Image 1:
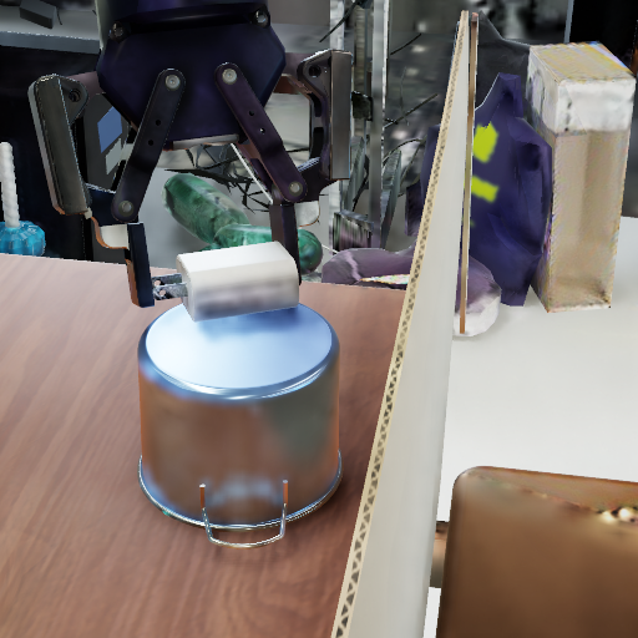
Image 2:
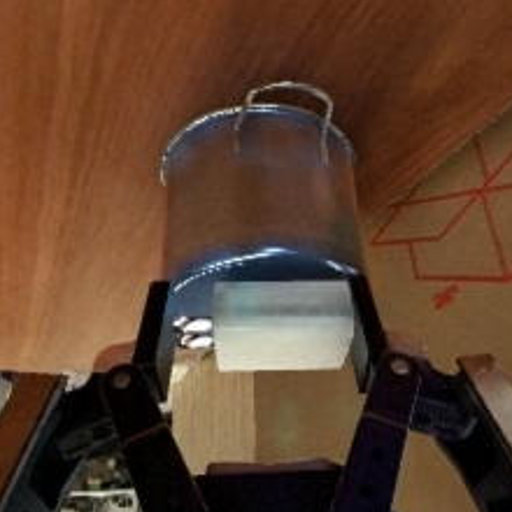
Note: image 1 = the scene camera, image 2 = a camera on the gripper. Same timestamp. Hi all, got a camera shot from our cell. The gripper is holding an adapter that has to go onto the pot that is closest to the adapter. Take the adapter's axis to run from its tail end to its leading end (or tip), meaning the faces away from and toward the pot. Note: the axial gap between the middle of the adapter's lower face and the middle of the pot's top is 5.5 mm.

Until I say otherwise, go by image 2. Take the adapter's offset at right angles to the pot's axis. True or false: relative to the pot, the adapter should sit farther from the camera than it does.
True
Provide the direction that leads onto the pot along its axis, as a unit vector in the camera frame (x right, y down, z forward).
[-0.06, -0.89, 0.44]
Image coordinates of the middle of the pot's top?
[267, 307]
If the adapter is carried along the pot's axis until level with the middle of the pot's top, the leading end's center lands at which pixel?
[278, 287]
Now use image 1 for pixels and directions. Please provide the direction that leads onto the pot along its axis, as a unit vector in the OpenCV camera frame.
[-0.02, 0.87, 0.49]
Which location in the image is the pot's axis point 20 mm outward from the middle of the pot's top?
[240, 296]
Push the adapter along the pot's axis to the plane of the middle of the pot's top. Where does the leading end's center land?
[238, 315]
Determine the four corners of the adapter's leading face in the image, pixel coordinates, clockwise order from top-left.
[180, 300], [280, 286], [298, 309], [194, 325]
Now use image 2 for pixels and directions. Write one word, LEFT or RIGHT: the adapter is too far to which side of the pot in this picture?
RIGHT
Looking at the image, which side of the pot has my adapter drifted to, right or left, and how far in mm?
Right, 5.0 mm
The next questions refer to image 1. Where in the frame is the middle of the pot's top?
[240, 336]
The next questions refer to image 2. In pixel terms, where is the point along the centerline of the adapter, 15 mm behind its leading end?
[281, 335]
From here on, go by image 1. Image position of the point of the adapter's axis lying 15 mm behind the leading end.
[236, 273]
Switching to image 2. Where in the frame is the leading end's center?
[279, 300]
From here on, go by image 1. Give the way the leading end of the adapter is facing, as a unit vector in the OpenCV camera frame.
[0.04, 0.92, 0.38]
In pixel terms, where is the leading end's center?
[238, 304]
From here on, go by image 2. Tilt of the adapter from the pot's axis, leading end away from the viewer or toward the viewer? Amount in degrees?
7° away
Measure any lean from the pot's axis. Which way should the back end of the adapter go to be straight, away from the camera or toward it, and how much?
Away from the camera, 7 degrees.
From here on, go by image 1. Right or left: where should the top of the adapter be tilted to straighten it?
right
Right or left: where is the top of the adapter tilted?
left
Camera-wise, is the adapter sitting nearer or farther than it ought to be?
farther
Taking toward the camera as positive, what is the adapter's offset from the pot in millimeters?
-19.4 mm
